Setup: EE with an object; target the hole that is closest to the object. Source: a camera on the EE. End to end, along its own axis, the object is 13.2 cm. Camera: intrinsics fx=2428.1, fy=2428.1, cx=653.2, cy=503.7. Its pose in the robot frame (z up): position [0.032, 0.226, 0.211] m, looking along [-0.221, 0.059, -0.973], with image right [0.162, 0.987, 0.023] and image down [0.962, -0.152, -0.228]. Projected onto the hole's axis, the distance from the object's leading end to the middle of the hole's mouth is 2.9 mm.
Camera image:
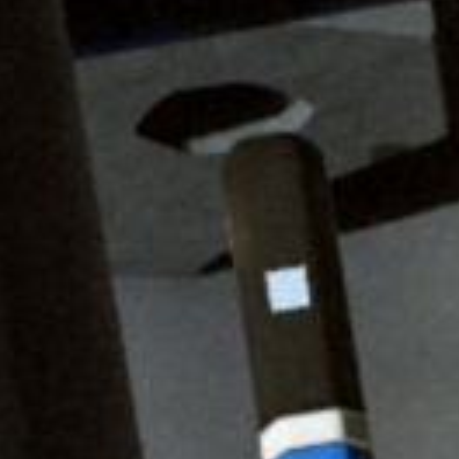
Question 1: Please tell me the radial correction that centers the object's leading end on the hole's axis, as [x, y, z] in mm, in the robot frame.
[0.0, -3.3, -1.5]

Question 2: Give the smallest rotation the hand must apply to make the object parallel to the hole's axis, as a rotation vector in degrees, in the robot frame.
[0, 1, -1]

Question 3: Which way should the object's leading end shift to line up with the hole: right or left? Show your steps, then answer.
Leading end at (268, 141), hole at (224, 119)
Gap along the axis ≈ 2.9 mm
Pushed straight in, it lands at (263, 106)
Its miss has a component of 41.1 px right
Scale that way ≈ 13.14 px/mm
Offset = 41.1 / 13.14 = 3.1 mm
Answer: Left

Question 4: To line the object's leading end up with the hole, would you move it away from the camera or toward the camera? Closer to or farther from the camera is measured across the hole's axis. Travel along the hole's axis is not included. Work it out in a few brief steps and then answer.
Leading end at (268, 141), hole at (224, 119)
Gap along the axis ≈ 2.9 mm
Pushed straight in, it lands at (263, 106)
Its miss has a component of 9.0 px toward the camera
Scale that way ≈ 5.19 px/mm
Offset = 9.0 / 5.19 = 1.7 mm
Answer: Away

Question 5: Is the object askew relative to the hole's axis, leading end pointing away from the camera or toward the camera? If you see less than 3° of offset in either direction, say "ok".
ok
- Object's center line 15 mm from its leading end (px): (297, 325)
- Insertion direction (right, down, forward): [-0.16, -0.96, 0.22]
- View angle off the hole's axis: 67°
